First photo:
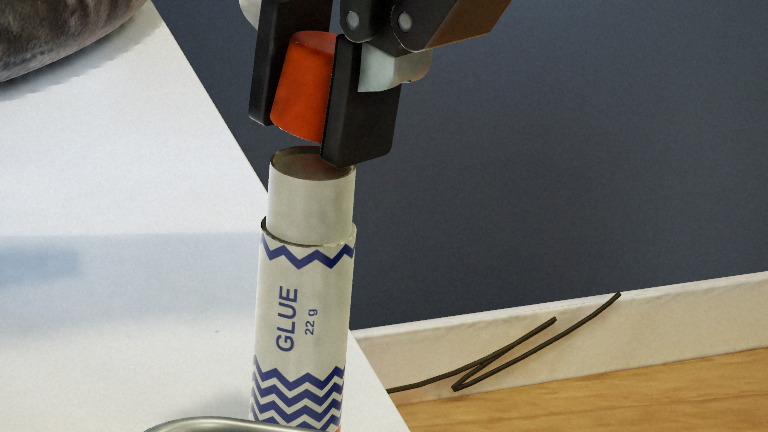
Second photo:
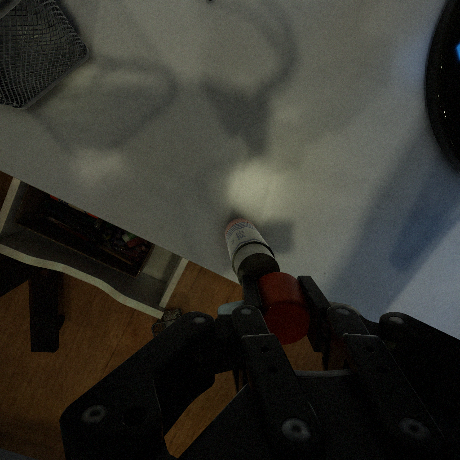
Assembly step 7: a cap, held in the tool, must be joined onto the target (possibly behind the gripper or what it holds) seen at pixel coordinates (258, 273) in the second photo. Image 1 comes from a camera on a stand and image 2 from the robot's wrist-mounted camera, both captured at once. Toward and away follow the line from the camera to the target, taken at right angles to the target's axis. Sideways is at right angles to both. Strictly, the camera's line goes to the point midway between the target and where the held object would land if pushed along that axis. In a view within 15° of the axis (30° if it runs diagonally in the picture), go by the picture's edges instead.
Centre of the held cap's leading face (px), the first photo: (317, 128)
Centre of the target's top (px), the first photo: (313, 162)
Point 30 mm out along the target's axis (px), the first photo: (320, 60)
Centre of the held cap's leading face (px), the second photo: (276, 293)
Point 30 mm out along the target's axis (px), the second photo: (269, 297)
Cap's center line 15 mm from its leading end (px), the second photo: (281, 311)
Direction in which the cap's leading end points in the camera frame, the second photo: [-0.02, -0.41, 0.91]
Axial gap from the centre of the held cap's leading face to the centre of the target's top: 4.6 mm
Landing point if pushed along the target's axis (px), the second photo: (274, 289)
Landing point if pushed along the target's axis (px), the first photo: (316, 143)
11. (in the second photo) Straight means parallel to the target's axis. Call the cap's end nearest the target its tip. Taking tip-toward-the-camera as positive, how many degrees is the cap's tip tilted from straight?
9 degrees
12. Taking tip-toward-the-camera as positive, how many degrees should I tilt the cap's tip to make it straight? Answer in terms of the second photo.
-9 degrees
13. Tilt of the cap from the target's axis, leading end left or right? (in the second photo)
Right
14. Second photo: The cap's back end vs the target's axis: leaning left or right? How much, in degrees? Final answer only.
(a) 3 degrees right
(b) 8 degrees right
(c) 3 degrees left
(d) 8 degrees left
d
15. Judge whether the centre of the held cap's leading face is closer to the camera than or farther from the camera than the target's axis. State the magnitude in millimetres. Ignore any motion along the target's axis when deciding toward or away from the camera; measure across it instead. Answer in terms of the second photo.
12.6 mm farther
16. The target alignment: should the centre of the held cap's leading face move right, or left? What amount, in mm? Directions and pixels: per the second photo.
3.8 mm left
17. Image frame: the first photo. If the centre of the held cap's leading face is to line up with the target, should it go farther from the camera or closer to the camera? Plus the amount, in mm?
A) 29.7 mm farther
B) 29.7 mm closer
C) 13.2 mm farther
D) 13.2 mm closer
D
